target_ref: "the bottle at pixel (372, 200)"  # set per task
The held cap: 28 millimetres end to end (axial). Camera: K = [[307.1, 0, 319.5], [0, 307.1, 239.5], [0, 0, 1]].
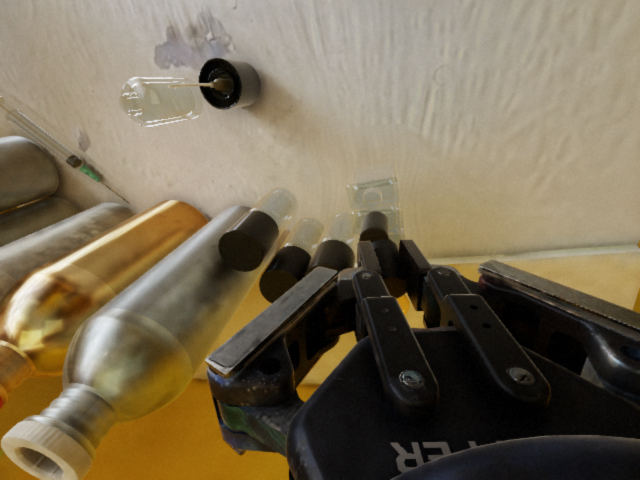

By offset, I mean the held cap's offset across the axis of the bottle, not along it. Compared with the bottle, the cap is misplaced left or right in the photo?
Right

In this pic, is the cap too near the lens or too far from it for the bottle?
Too far

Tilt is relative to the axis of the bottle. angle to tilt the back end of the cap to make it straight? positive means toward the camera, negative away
+15°

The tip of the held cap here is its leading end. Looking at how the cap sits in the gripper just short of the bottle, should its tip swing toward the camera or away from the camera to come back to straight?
Its tip should swing 15° away from the camera.

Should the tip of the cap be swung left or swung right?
It should be swung right.

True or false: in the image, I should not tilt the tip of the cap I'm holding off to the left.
True

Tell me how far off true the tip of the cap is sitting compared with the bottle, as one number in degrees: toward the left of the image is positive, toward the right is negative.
12°
